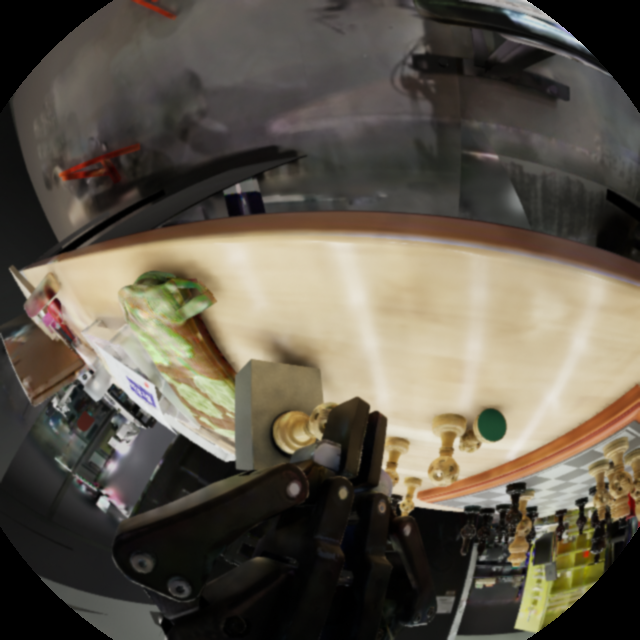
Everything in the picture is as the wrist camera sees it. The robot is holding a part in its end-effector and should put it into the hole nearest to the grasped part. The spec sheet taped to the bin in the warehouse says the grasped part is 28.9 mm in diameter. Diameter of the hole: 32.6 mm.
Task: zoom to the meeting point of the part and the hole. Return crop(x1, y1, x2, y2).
crop(220, 380, 320, 480)
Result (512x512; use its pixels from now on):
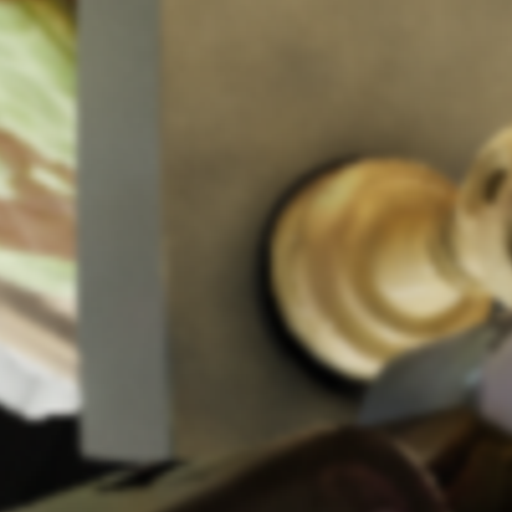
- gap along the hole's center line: 2.5 mm
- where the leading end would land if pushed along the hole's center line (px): (363, 274)
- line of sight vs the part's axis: 29 degrees
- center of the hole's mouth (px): (378, 284)

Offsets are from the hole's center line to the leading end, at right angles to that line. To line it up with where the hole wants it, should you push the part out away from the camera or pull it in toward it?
Push out

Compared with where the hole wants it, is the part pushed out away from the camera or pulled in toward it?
Pulled in
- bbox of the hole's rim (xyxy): [263, 166, 484, 405]
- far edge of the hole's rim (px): (479, 259)
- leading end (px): (372, 272)
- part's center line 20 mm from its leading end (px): (453, 250)
